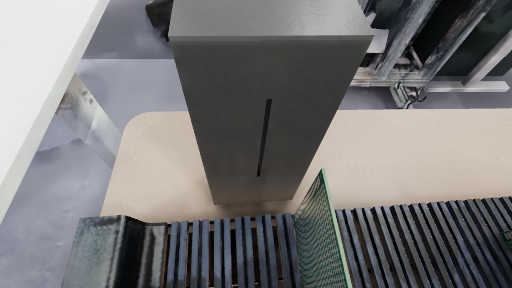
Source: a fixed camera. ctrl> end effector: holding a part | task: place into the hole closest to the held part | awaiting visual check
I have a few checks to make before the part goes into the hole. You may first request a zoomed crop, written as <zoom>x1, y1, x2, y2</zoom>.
<zoom>180, 8, 460, 288</zoom>
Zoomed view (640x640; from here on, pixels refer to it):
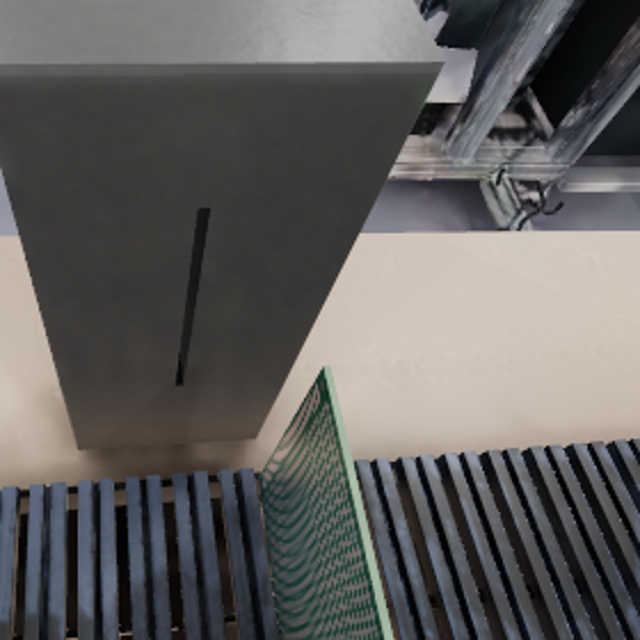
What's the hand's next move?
Move the part 20 mm left and 28 mm toward the camera. Then guide it straight in.
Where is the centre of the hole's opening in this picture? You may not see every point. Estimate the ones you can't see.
[188, 317]
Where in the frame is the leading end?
[286, 433]
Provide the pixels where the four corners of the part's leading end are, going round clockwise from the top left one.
[323, 365], [330, 365], [263, 477], [258, 477]
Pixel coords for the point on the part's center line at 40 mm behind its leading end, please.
[315, 599]
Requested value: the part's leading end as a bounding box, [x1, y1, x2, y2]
[258, 365, 330, 477]
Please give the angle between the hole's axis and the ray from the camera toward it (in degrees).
59°
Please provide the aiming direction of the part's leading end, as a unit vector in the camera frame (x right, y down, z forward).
[-0.06, -0.84, 0.53]
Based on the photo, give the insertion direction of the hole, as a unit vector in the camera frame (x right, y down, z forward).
[-0.08, -0.85, 0.53]
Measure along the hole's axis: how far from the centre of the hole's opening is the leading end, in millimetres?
24 mm
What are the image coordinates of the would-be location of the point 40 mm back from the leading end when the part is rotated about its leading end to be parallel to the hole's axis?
[318, 599]
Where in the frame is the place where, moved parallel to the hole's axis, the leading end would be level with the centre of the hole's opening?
[271, 354]
